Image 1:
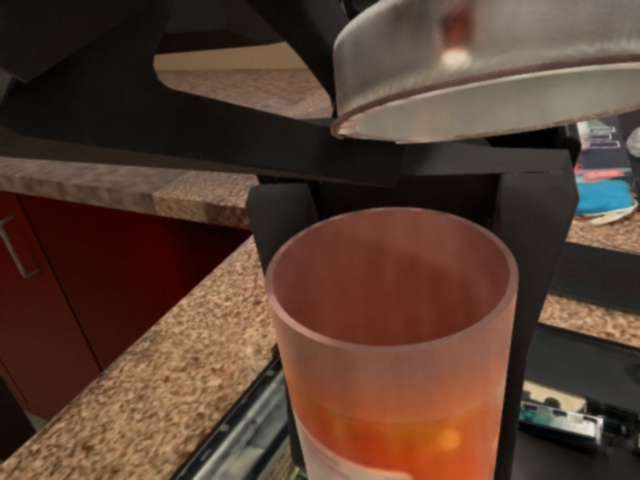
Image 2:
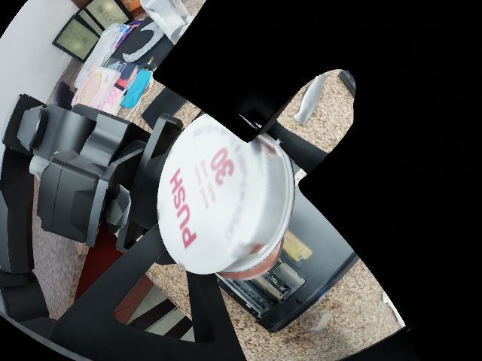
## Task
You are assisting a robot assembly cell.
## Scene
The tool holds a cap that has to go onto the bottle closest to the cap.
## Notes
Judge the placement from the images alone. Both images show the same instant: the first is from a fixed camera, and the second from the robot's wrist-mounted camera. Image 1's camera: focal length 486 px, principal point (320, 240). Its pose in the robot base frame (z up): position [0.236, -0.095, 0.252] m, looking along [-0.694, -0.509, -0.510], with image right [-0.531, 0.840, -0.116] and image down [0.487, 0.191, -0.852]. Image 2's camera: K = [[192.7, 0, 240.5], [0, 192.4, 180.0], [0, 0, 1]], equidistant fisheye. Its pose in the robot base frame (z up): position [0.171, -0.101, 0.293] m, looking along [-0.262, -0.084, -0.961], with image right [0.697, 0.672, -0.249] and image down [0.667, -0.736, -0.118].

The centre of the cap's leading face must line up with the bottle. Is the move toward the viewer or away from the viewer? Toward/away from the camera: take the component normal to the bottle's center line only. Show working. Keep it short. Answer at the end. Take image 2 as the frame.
Image 2: leading end at (223, 194), bottle at (235, 236)
Image 1: leading end at (501, 115), bottle at (386, 264)
Let g be the gap along the axis, d the offset away from image 2's camera, and s the offset downward in image 2
s ≈ -19.6 mm
In image 2 it looks -4.2 mm out along the axis: 0.32 g + 0.9 d + 0.29 s = -4.2
In image 1 it looks 24.7 mm out along the axis: 0.83 g + 0.48 d - 0.29 s = 24.7
Solving: g = 27.6 mm, d = -8.2 mm
Answer: Away
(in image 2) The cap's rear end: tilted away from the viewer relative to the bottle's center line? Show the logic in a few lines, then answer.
Leading end at (223, 194)
10 mm back along its center line: (202, 190)
If it were straight, that would be at (213, 192)
The difference has a component of 11.0 px away from the viewer
At about 2.71 px/mm, that's 11.0 / 2.71 = 4.1 mm
Its rear end leans asin(4.1 / 10) = 24° that way, so its leading end points toward the viewer
Answer: Yes
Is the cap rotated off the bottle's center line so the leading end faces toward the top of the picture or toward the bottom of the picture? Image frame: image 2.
Down
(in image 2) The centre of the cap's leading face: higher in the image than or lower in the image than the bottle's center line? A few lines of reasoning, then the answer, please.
Leading end at (223, 194), bottle at (235, 236)
Gap along the axis ≈ 27.7 mm
Pushed straight on, it lands at (241, 196)
Its miss has a component of 37.6 px toward the top of the picture
Scale that way ≈ 1.91 px/mm
Offset = 37.6 / 1.91 = 19.7 mm
Answer: Higher
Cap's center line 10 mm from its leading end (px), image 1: (497, 57)
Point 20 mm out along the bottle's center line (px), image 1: (381, 173)
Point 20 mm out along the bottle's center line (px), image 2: (223, 244)
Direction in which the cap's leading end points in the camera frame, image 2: [0.65, 0.20, 0.73]
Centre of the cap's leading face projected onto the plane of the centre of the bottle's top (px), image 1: (490, 250)
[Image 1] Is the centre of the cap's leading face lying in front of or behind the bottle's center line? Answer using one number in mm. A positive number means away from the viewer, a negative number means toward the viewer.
5.8
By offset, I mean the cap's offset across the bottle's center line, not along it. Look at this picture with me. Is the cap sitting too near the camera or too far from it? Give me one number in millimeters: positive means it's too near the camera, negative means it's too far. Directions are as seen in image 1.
-5.8 mm
